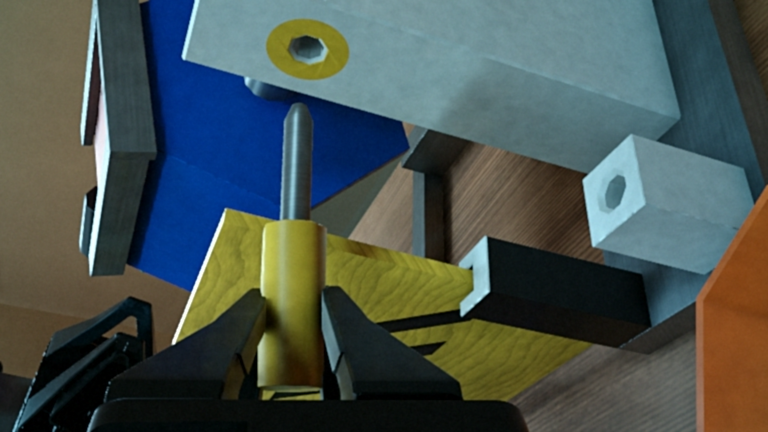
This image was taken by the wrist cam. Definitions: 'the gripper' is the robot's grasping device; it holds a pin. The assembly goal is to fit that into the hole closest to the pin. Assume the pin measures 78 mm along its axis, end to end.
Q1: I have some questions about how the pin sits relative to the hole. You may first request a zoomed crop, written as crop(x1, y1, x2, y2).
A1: crop(200, 0, 450, 250)
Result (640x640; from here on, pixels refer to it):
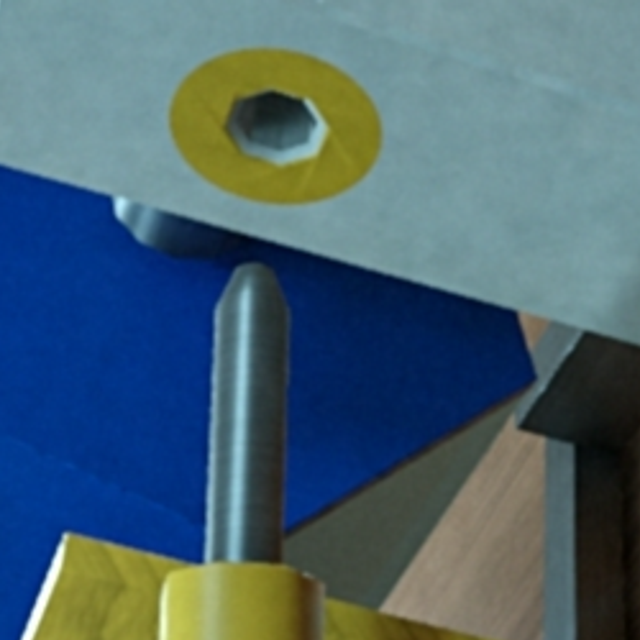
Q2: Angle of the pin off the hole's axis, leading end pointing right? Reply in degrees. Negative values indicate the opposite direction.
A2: -4.1
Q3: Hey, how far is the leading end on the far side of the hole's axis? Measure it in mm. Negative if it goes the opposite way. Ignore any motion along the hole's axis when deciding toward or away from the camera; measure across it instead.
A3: -8
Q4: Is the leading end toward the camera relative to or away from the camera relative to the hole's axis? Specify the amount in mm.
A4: Toward, 8 mm
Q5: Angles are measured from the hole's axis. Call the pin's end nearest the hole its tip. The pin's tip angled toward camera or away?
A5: toward
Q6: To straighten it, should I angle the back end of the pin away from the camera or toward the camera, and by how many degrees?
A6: Toward the camera, 15.4 degrees
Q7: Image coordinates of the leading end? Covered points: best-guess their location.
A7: [254, 270]
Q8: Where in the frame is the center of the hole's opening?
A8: [275, 130]
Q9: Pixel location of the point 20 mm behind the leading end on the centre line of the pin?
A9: [248, 439]
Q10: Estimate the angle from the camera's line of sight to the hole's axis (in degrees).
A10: 44.2°
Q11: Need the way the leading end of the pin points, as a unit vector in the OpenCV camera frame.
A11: [0.00, -0.95, 0.31]
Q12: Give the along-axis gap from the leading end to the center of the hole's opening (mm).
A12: 30 mm
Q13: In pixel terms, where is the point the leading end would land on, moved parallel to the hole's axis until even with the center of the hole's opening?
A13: [276, 81]
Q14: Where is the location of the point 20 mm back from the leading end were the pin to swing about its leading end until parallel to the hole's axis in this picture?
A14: [238, 413]
